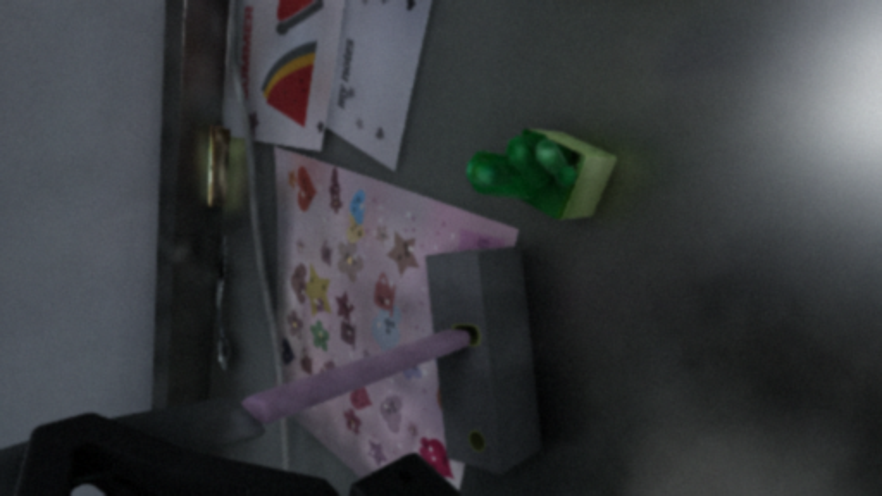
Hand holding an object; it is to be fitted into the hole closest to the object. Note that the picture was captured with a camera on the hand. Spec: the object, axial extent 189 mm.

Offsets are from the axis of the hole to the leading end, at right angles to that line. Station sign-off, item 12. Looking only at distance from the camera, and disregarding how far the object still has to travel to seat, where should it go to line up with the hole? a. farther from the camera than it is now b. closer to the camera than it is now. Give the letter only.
b
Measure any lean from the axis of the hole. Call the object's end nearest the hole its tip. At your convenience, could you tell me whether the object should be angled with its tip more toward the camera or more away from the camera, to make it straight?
Toward
